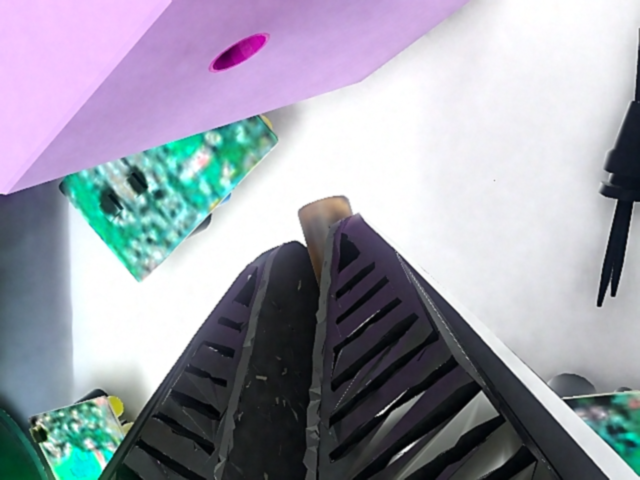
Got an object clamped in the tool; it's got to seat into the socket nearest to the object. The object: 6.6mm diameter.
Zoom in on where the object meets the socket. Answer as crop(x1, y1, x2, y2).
crop(170, 0, 440, 270)
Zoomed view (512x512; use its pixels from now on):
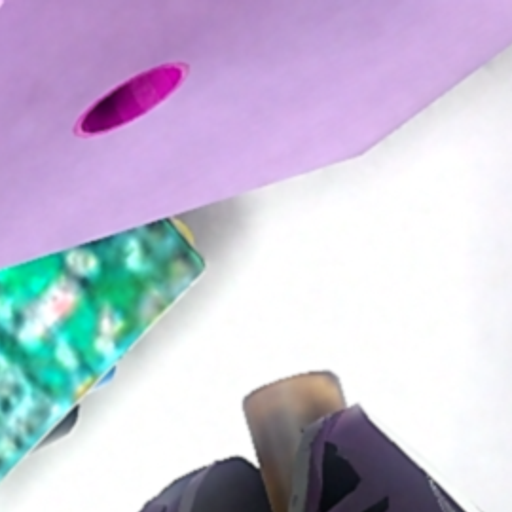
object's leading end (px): [288, 387]
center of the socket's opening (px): [131, 100]
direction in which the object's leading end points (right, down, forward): [-0.28, -0.95, 0.16]
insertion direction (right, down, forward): [-0.50, -0.86, -0.03]
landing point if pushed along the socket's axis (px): [129, 113]

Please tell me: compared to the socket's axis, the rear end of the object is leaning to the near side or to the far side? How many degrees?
12 degrees to the near side

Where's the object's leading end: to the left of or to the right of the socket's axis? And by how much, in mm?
0.5 mm left

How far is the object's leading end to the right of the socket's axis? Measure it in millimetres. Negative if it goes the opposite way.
-0.5

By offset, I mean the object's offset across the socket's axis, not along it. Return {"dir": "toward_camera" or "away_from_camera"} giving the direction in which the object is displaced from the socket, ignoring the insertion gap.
{"dir": "away_from_camera"}

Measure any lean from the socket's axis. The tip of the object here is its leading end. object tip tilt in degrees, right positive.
13

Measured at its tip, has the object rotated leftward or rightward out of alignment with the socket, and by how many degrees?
Rightward, 13°
